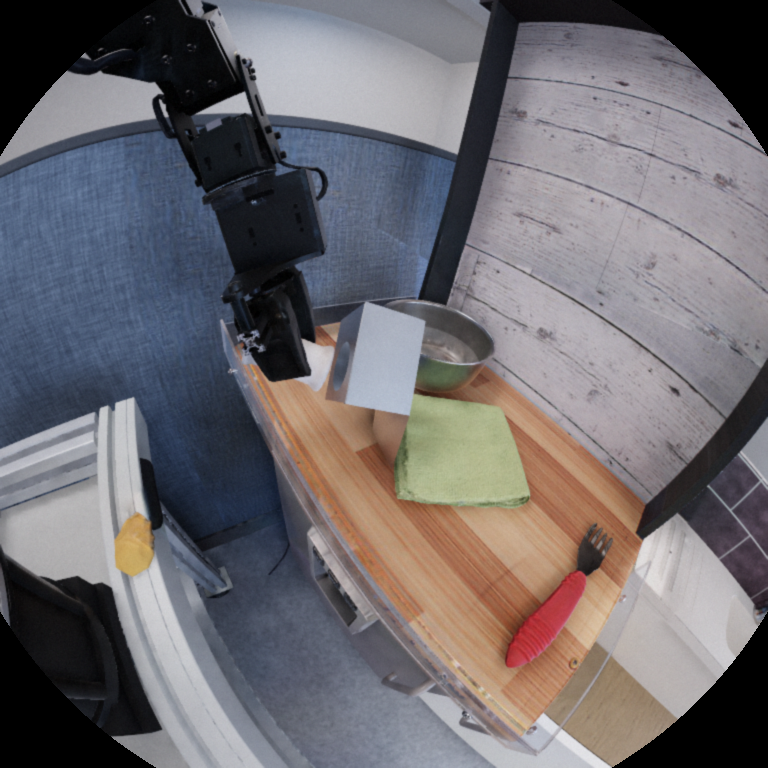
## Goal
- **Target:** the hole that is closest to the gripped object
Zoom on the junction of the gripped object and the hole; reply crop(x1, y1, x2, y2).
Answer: crop(280, 310, 390, 420)
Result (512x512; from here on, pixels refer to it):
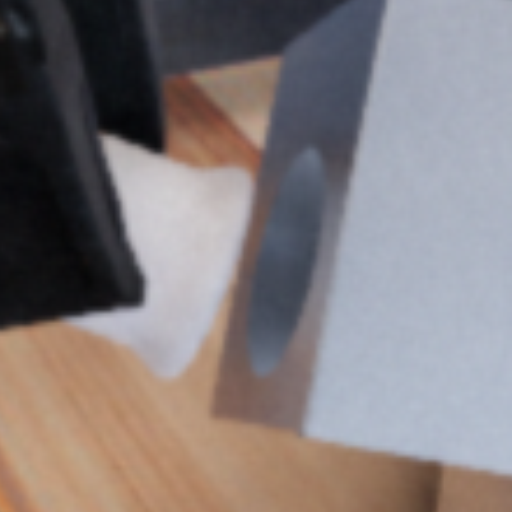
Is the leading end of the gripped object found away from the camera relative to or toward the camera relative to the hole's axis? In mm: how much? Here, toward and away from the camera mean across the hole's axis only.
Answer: Unclear from this view: somewhere between 2 mm toward and 9 mm away. A closer look or another angle would help.
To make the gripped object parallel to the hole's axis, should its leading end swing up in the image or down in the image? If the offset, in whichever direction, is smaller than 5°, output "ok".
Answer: up
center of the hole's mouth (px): [283, 261]
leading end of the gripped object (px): [210, 276]
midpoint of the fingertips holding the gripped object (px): [69, 234]
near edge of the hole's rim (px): [314, 267]
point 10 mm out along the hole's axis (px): [212, 245]
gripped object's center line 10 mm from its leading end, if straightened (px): [139, 261]
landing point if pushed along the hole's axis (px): [267, 289]
